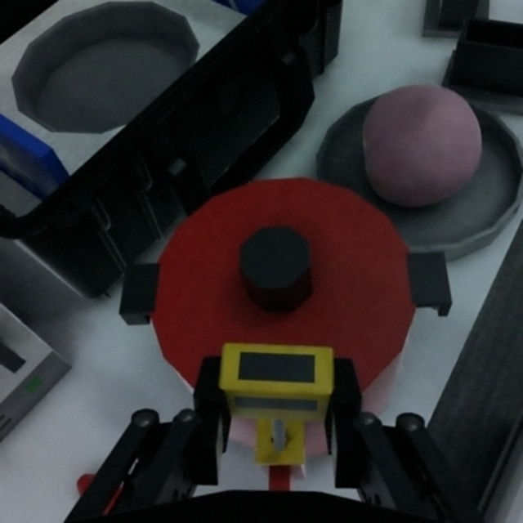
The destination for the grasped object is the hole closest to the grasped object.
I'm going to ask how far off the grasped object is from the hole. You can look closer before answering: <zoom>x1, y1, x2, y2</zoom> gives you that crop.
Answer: <zoom>220, 390, 320, 490</zoom>
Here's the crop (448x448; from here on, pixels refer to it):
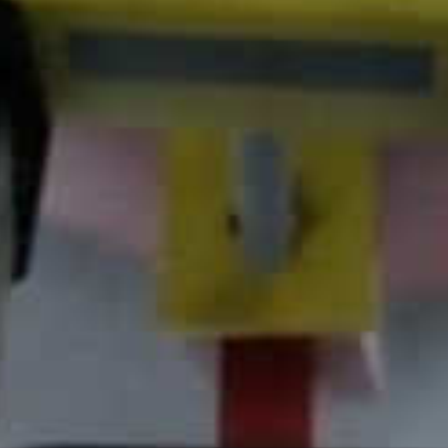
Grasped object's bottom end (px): (266, 271)
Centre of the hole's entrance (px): (267, 217)
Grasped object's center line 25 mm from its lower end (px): (262, 170)
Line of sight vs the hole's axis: 14 degrees
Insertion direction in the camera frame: [0.12, 0.50, 0.86]

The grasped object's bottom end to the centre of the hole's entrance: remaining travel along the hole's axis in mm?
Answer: Can't tell exactly from nearly end-on: about 0 to 17 mm. A side view would help.
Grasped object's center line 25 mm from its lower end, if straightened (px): (234, 197)
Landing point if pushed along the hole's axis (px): (268, 276)

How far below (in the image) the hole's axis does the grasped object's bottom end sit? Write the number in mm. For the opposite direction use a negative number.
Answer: 4.8

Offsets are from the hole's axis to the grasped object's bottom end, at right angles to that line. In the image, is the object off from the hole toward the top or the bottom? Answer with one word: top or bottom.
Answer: bottom

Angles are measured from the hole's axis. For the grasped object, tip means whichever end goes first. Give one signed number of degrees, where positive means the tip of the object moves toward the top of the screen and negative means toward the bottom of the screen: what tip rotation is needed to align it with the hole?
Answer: 5

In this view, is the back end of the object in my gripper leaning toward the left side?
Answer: No

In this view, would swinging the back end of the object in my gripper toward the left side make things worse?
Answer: No
